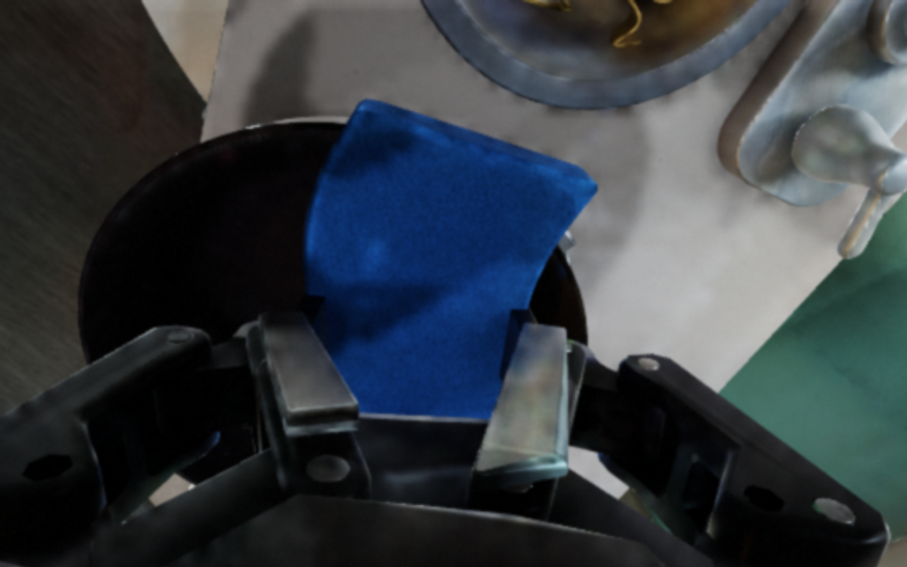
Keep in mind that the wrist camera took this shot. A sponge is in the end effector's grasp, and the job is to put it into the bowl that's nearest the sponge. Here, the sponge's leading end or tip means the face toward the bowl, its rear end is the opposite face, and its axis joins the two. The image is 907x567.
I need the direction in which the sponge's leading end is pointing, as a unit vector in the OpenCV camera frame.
[-0.03, -0.51, 0.86]
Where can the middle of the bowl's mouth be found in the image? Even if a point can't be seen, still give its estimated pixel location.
(341, 374)
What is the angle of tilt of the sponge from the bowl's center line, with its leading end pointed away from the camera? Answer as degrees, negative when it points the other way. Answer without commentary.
4
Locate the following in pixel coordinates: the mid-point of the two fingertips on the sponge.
(417, 312)
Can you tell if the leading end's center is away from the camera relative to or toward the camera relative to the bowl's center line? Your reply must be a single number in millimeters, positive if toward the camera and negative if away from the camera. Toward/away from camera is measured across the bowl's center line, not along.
34
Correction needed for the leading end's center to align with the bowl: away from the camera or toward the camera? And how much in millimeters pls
away, 34 mm
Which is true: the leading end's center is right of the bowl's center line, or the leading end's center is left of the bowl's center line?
right
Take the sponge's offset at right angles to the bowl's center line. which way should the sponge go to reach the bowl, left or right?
left
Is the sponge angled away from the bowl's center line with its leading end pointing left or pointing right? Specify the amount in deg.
right, 1°
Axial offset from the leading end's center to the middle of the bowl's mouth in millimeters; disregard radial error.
6 mm
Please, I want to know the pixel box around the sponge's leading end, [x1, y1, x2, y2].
[290, 91, 589, 458]
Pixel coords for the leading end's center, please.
(420, 308)
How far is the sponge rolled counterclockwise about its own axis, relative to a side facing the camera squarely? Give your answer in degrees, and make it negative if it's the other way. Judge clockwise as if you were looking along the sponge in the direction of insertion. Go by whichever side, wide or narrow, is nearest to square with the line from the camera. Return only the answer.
-11
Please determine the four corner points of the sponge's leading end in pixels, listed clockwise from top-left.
(328, 91), (589, 150), (483, 458), (290, 430)
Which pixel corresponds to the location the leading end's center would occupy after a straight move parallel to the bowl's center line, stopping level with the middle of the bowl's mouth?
(420, 298)
